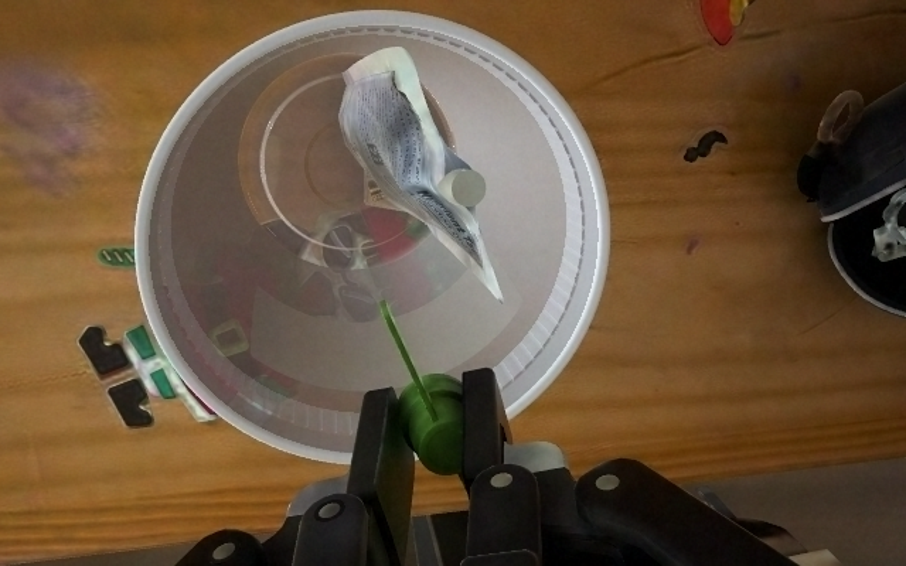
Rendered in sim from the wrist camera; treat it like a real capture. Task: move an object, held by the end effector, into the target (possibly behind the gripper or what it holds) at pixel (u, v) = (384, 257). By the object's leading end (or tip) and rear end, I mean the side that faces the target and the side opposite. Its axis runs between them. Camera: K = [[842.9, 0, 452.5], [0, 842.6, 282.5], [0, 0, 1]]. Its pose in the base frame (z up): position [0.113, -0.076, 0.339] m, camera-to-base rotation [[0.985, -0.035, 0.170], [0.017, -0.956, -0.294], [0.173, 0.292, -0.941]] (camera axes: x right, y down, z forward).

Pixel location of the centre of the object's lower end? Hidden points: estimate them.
[434, 409]

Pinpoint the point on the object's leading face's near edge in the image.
[422, 375]

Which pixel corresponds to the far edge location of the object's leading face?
[446, 442]

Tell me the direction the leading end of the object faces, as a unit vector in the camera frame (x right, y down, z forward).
[-0.16, -0.27, 0.95]

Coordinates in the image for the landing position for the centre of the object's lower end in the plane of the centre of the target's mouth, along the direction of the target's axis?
[419, 367]

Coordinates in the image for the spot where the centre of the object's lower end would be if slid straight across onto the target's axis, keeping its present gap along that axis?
[395, 287]

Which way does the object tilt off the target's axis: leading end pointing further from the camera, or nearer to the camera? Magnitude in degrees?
Further, 1°

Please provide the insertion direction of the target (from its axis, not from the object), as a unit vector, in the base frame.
[0.00, 0.00, -1.00]

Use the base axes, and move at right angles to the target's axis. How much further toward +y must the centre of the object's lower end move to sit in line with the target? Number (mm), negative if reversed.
29.8

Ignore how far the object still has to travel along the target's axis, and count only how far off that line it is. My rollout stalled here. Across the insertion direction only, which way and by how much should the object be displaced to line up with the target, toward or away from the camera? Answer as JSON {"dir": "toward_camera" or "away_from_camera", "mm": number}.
{"dir": "toward_camera", "mm": 31.1}

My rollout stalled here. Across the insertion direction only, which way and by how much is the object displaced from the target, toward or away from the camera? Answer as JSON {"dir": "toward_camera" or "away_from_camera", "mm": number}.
{"dir": "away_from_camera", "mm": 31.1}

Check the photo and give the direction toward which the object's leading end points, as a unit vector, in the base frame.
[0.01, -0.02, -1.00]

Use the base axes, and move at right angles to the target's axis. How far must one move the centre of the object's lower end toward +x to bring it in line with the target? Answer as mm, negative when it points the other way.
-9.0

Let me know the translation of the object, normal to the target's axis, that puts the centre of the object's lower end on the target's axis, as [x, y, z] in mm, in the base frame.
[-9.0, 29.8, 0.0]
